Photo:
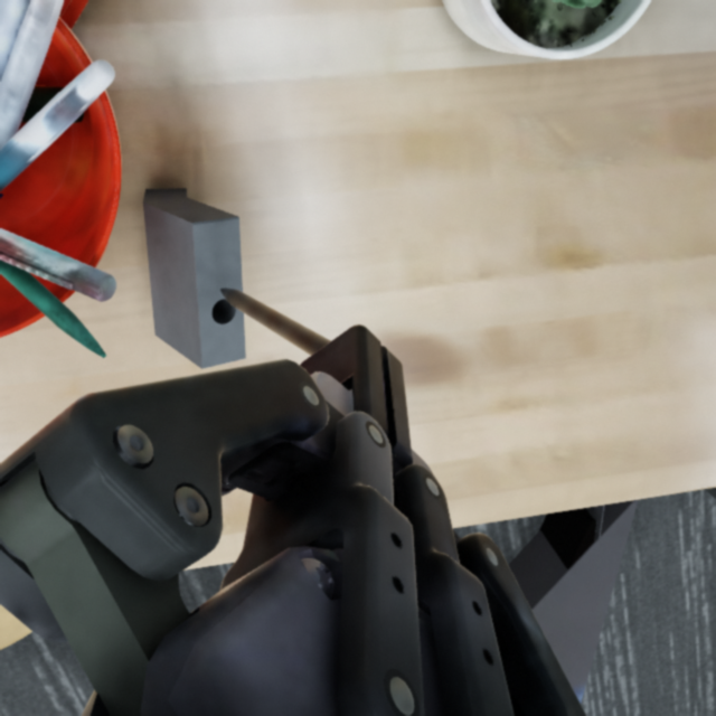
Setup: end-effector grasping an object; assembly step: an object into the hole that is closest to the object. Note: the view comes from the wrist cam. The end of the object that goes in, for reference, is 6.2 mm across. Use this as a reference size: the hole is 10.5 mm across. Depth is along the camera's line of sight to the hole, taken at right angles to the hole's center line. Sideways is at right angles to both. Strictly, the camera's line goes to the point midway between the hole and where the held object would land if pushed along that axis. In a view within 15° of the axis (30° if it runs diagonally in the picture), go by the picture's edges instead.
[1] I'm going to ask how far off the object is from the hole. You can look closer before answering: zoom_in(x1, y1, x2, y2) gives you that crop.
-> zoom_in(150, 230, 280, 360)
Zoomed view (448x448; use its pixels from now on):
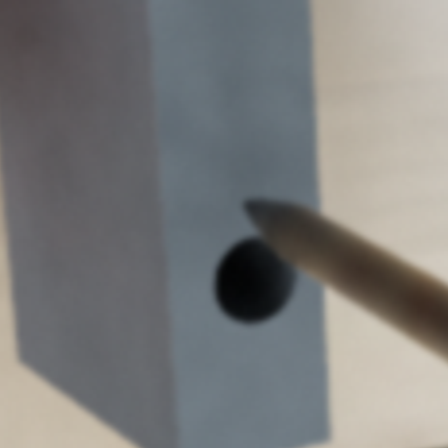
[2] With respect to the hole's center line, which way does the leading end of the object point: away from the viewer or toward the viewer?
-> Away
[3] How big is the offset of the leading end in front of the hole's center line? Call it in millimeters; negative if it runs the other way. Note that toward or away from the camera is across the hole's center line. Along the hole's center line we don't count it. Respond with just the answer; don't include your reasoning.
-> +6.9
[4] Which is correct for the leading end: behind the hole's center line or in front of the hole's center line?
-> In front
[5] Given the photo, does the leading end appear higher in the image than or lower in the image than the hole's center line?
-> Higher
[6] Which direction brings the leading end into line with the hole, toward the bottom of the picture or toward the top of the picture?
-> Down
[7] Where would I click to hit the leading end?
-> (250, 206)
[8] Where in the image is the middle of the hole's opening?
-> (255, 280)
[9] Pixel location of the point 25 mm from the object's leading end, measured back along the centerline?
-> (305, 237)
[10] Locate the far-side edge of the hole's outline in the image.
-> (290, 298)
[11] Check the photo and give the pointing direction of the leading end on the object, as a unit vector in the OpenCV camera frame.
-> [-0.38, -0.21, 0.90]
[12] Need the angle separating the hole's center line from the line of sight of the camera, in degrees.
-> 31°
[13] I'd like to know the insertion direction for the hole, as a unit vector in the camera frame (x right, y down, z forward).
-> [-0.58, -0.31, 0.75]
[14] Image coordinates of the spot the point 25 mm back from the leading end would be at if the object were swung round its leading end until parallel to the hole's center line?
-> (356, 263)
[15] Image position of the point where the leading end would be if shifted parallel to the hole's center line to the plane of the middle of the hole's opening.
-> (240, 200)
